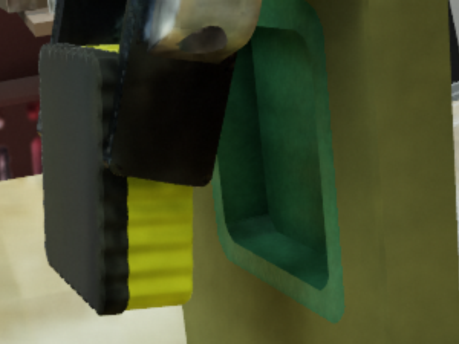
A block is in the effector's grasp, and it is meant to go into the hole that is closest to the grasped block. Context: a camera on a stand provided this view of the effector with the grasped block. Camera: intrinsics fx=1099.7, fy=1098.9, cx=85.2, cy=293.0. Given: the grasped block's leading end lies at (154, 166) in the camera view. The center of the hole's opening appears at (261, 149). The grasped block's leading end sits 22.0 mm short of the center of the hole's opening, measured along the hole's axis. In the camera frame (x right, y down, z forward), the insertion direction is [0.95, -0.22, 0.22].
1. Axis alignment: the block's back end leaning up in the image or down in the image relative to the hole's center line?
Up
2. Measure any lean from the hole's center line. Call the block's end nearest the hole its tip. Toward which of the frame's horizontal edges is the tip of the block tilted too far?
Toward the bottom edge
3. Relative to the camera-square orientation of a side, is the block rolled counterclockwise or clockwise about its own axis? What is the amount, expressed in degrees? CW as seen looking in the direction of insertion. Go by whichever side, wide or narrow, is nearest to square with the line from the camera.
Clockwise, 9°
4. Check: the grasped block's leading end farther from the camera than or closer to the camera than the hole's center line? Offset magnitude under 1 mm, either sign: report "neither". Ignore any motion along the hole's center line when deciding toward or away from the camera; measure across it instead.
Farther
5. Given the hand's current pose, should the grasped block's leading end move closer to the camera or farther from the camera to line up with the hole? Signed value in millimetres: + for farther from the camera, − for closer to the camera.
-7.4
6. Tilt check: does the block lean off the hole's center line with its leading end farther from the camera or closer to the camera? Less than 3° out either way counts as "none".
none
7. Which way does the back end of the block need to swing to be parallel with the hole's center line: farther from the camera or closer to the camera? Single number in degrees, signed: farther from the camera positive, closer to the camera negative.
1
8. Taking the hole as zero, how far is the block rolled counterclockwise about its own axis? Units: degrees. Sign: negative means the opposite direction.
1
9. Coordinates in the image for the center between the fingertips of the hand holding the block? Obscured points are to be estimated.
(113, 172)
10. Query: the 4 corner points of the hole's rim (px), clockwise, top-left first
(201, 20), (308, 31), (330, 296), (226, 238)
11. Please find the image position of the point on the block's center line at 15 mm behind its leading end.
(86, 171)
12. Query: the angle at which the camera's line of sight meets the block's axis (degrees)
72°
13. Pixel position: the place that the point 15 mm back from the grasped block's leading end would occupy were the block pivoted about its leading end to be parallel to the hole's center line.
(88, 180)
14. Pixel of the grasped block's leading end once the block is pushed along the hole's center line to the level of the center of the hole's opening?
(247, 147)
